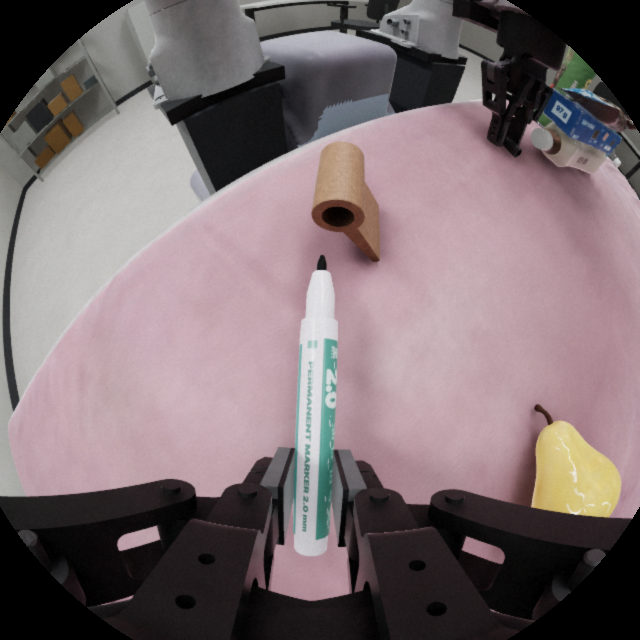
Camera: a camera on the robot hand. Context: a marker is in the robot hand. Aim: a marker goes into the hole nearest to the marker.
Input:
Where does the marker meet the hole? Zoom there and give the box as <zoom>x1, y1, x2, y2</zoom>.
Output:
<zoom>190, 150, 410, 370</zoom>
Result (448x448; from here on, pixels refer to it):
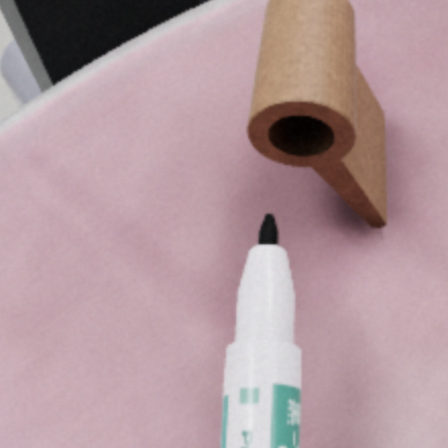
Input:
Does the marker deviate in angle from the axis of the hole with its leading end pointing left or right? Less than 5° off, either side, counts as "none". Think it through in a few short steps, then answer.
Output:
Leading end at [269, 216]
30 mm back along its center line: [264, 344]
If it were straight, that would be at [256, 343]
The difference has a component of 7.9 px right
At about 4.88 px/mm, that's 7.9 / 4.88 = 1.6 mm
Its back end leans asin(1.6 / 30) = 3° that way, so its leading end points left
Final answer: none
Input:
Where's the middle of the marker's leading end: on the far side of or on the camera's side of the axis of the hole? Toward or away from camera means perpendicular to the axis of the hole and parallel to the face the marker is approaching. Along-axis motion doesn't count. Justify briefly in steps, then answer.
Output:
Leading end at [269, 216], hole at [301, 136]
Gap along the axis ≈ 21.8 mm
Pushed straight in, it lands at [277, 140]
Its miss has a component of 5.9 px away from the camera
Scale that way ≈ 2.49 px/mm
Offset = 5.9 / 2.49 = 2.4 mm
Final answer: Far side
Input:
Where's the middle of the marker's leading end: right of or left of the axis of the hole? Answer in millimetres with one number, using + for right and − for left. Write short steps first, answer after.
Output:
Leading end at [269, 216], hole at [301, 136]
Gap along the axis ≈ 21.8 mm
Pushed straight in, it lands at [277, 140]
Its miss has a component of 23.5 px left
Scale that way ≈ 4.13 px/mm
Offset = 23.5 / 4.13 = 5.7 mm
Final answer: -5.7
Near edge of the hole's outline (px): [303, 115]
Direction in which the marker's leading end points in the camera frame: [0.04, -0.96, 0.26]
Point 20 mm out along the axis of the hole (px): [295, 206]
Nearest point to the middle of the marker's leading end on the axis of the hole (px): [295, 213]
